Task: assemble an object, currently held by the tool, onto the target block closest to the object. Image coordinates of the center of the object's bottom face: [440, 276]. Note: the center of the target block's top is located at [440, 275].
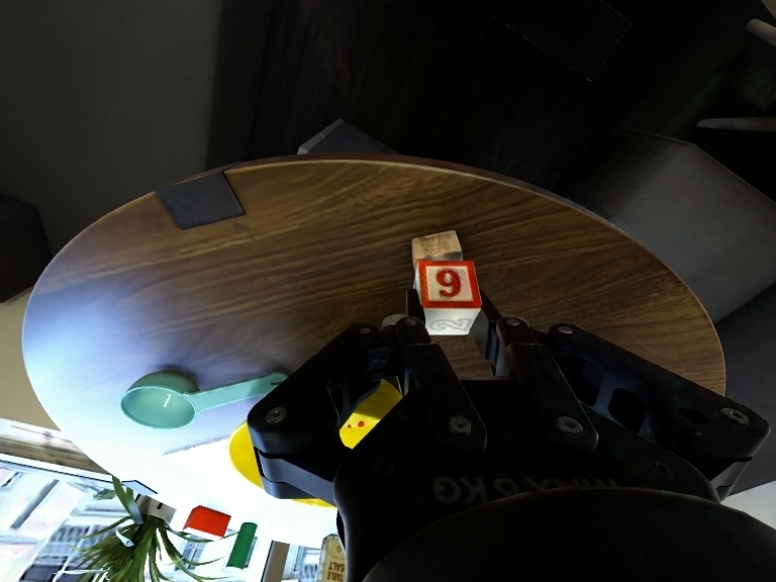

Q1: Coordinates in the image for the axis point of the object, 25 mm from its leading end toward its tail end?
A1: [445, 315]

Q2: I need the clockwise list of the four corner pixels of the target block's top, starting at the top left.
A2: [411, 260], [462, 249], [467, 290], [421, 298]

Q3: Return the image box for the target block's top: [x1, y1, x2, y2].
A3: [411, 249, 467, 298]

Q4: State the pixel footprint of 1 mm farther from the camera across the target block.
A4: 1.4

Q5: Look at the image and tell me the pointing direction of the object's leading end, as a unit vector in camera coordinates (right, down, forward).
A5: [0.00, -0.84, 0.54]

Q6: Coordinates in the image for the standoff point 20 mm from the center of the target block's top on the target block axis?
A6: [444, 296]

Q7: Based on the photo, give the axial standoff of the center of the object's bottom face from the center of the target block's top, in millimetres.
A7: 7.0 mm

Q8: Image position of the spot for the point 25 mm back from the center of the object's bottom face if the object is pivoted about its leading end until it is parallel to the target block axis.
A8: [445, 303]

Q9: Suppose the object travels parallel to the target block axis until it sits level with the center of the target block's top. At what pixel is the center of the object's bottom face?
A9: [439, 270]

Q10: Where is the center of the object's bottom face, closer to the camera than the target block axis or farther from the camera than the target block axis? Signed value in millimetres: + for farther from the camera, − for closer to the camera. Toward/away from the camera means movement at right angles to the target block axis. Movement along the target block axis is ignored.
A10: -4.2

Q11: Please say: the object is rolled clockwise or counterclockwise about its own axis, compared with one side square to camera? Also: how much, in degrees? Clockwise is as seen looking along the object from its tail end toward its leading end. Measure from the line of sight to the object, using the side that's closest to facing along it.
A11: clockwise, 13.0 degrees

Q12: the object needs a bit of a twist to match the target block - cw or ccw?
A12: ccw

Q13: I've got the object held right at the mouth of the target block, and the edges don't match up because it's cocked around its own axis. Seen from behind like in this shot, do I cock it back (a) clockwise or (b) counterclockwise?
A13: b

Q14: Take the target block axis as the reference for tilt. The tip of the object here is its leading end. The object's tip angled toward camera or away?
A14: toward

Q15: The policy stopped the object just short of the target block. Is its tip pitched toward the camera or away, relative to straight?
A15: Its tip is pitched toward the camera.
